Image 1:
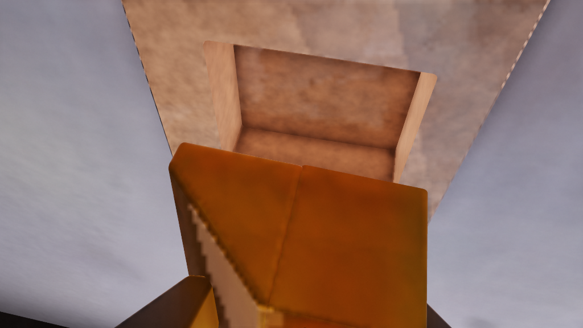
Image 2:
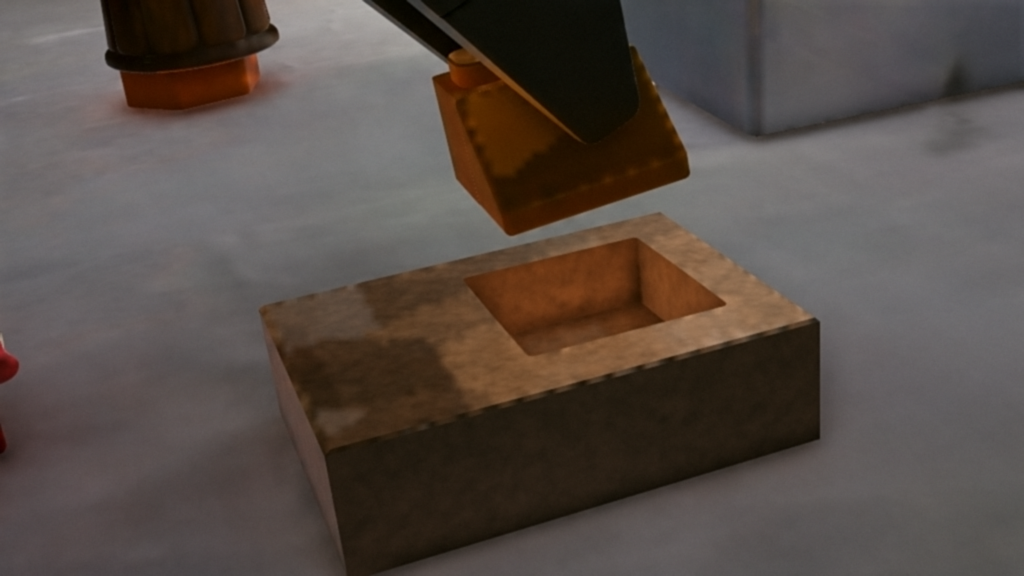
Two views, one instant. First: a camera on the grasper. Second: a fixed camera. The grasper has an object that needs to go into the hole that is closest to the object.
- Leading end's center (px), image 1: [292, 233]
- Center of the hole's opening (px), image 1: [311, 133]
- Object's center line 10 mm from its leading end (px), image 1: [277, 293]
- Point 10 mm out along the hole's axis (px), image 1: [301, 178]
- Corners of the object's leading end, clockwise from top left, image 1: [180, 137], [430, 188], [374, 303], [199, 264]
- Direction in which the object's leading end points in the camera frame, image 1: [0.20, -0.72, 0.67]
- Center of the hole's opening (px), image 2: [588, 291]
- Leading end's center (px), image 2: [567, 178]
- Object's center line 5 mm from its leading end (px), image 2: [561, 151]
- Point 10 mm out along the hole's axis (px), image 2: [583, 239]
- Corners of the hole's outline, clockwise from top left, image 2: [460, 278], [637, 236], [729, 304], [529, 357]
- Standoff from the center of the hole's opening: 21.4 mm
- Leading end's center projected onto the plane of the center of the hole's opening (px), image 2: [577, 292]
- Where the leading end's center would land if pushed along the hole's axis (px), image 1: [315, 128]
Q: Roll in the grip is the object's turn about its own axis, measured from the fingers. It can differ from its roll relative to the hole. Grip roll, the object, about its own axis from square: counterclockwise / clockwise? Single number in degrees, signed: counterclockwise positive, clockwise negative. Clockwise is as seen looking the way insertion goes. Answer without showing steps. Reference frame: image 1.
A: -3
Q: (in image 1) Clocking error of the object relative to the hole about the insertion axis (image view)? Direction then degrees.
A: CW 2 deg
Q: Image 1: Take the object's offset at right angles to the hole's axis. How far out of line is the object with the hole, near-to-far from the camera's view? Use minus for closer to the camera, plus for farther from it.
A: -1.9 mm
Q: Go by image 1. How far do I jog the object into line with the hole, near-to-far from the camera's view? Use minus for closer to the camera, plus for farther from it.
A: +1.9 mm
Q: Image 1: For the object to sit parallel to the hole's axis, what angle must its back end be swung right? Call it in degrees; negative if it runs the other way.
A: 1
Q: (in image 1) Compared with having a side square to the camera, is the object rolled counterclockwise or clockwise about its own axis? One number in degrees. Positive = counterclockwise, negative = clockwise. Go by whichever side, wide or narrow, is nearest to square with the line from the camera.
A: 3
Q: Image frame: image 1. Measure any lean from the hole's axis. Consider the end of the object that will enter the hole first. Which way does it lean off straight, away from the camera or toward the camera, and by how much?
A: Away from the camera, 6°
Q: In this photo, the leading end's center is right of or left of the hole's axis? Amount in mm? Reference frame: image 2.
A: Left, 1.9 mm
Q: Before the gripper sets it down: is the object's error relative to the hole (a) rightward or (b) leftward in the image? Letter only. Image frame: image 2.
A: b
